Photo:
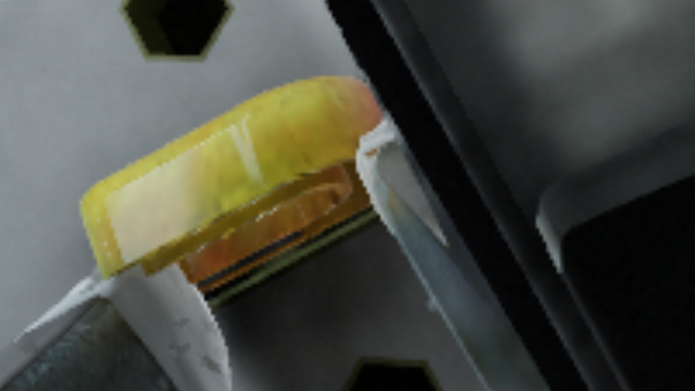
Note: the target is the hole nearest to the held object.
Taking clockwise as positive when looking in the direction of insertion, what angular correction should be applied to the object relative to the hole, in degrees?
-2°
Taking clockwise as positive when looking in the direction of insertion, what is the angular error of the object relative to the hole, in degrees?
2°
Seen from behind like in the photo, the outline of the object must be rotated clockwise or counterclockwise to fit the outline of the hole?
counterclockwise
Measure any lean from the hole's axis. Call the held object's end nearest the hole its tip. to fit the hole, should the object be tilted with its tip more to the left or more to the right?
left
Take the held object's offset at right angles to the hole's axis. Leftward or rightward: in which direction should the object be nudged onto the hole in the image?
Leftward
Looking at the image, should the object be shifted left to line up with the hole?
Yes
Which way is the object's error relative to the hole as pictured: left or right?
Right
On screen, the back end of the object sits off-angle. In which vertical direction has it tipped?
Up
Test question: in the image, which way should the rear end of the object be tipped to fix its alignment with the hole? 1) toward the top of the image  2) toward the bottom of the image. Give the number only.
2
